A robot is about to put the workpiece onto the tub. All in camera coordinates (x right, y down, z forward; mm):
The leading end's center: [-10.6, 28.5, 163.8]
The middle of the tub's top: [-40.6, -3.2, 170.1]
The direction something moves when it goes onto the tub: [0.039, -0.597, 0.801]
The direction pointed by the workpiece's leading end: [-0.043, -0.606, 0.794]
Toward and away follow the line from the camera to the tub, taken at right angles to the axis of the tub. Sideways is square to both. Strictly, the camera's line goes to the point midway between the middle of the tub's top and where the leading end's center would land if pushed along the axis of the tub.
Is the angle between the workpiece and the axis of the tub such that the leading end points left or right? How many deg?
Left, 5°

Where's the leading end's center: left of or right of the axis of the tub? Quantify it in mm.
Right, 35.6 mm

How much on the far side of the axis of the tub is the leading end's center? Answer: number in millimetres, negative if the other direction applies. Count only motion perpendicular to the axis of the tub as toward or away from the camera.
12.5
